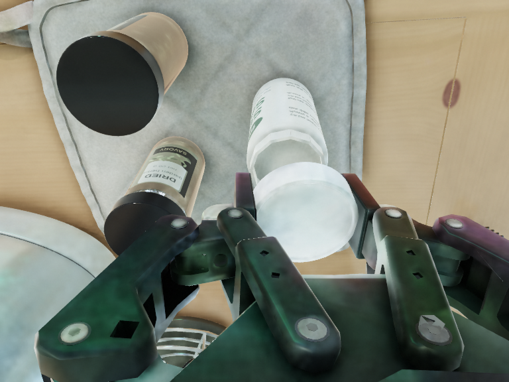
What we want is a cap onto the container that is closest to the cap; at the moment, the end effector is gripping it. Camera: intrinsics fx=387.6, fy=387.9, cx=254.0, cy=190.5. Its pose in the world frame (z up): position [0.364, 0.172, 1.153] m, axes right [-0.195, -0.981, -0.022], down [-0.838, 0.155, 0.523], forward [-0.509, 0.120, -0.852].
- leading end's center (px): (300, 205)
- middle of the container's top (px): (287, 171)
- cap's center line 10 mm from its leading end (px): (304, 221)
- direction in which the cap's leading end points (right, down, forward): [-0.05, -0.58, 0.81]
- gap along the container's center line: 29 mm
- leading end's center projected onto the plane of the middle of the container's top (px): (295, 170)
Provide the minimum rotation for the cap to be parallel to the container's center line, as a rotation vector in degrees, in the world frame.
[-3, 5, 0]
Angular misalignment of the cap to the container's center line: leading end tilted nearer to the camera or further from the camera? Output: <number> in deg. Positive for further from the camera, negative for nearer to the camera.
-5
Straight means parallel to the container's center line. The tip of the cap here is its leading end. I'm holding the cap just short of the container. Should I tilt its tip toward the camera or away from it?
Away from the camera.
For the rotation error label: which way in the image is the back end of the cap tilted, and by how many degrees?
Right, 3°
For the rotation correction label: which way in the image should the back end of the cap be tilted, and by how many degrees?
Left, 3°
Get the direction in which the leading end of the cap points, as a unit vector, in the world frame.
[0.09, 0.05, -0.99]
